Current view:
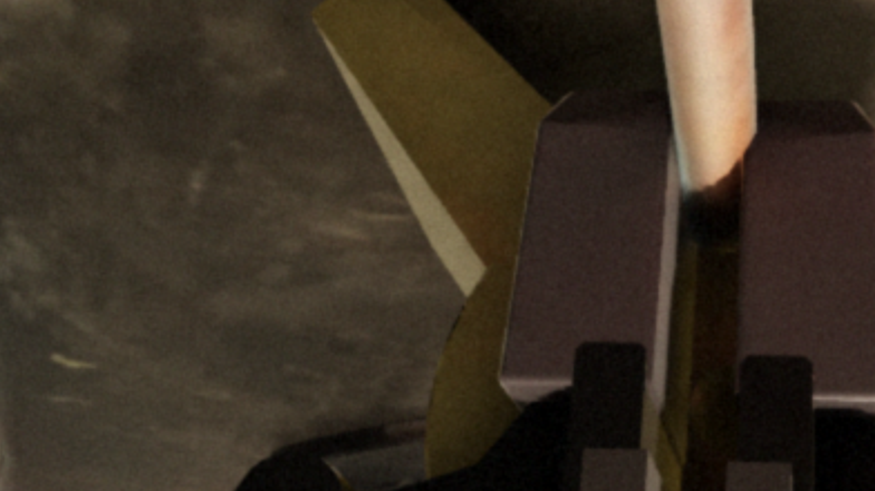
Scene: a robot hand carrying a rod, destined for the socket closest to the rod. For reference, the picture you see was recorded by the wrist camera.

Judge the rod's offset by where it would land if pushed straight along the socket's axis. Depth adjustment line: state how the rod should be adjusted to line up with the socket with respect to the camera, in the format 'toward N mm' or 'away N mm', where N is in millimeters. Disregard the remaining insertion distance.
toward 7.7 mm

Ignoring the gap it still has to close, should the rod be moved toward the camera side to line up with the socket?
Yes

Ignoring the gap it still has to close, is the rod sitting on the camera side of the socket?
No
